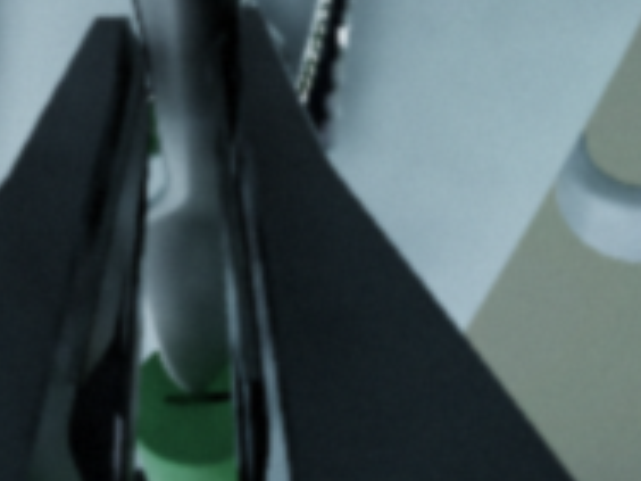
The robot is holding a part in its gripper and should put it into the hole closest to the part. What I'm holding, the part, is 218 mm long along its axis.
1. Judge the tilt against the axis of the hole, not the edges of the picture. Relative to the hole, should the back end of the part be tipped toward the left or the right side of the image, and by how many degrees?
Toward the left side, 2 degrees

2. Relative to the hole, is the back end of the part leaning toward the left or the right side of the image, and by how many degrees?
Toward the right side, 2 degrees

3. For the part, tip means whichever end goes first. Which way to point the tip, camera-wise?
Toward the camera.

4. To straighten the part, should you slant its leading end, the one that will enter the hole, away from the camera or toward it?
toward

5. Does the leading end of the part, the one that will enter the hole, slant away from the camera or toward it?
away
